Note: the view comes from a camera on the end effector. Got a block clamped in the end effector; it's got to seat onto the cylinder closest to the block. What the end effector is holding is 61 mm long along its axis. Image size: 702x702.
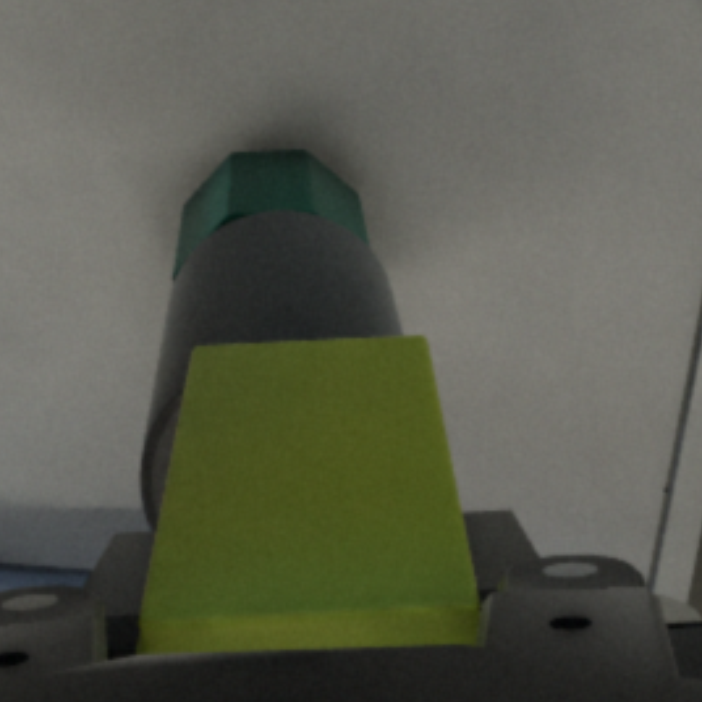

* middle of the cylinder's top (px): [286, 481]
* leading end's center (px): [314, 448]
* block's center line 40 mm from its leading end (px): [315, 630]
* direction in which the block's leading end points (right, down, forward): [-0.04, -0.20, 0.98]
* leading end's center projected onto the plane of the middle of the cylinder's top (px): [307, 352]

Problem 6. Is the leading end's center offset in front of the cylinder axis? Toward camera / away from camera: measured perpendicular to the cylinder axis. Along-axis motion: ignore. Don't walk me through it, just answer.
yes

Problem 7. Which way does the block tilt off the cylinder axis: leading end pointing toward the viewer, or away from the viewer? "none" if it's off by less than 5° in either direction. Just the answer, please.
none

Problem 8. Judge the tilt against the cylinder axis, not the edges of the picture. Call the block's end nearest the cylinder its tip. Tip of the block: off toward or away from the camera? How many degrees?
Away, 2.0°

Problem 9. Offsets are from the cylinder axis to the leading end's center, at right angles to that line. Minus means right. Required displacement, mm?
4 mm

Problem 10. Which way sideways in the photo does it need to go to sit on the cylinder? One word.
left

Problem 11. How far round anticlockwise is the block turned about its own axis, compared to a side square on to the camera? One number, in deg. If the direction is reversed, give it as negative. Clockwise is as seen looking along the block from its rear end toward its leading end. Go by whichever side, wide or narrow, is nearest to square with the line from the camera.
2.1
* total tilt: 2.8°
